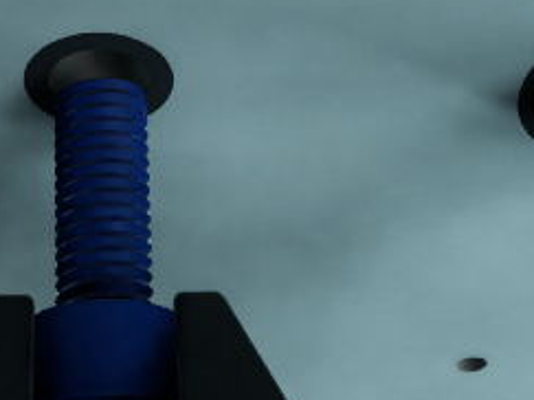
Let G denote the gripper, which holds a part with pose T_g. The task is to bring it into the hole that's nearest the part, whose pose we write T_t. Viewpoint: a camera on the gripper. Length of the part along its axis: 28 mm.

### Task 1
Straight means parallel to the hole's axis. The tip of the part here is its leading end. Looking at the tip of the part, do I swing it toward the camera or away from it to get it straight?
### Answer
Away
